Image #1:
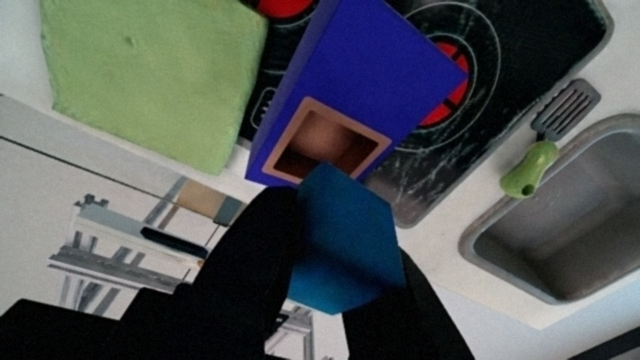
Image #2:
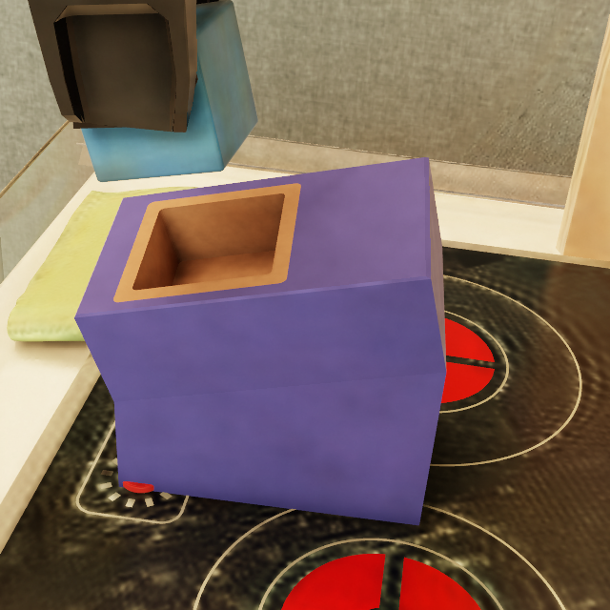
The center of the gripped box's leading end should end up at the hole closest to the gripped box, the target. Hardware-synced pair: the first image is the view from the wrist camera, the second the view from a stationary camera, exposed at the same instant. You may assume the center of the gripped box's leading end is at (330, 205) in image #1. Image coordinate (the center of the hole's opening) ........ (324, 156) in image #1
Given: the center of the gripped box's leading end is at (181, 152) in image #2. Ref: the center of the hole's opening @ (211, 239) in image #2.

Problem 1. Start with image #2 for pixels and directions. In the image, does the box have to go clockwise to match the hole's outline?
No.
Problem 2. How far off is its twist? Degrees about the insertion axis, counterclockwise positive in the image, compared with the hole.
-6
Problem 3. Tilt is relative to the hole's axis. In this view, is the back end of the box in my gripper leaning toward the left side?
No
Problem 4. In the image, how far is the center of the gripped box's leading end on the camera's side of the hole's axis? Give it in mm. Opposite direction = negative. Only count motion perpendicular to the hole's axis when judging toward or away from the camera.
0.5
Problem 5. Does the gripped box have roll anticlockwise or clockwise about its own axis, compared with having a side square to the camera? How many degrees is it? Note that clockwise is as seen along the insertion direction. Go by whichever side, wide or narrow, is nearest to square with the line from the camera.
Clockwise, 25°
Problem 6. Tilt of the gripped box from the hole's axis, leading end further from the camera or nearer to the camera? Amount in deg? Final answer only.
Nearer, 9°
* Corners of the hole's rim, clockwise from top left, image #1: (309, 108), (380, 144), (334, 190), (272, 168)
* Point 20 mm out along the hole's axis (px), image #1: (328, 192)
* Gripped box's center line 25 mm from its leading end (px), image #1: (326, 271)
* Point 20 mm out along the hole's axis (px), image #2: (188, 171)
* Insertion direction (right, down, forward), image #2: [0.21, 0.76, 0.62]
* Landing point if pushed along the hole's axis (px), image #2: (211, 240)
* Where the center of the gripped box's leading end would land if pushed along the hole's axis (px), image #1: (325, 157)
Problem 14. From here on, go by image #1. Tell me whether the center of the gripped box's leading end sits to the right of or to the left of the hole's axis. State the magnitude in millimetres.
Right, 0.5 mm
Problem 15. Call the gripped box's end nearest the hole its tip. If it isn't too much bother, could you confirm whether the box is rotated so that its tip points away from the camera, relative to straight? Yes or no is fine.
Yes
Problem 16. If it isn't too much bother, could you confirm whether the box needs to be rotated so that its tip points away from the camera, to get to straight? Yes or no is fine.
No
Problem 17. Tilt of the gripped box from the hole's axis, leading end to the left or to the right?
Right
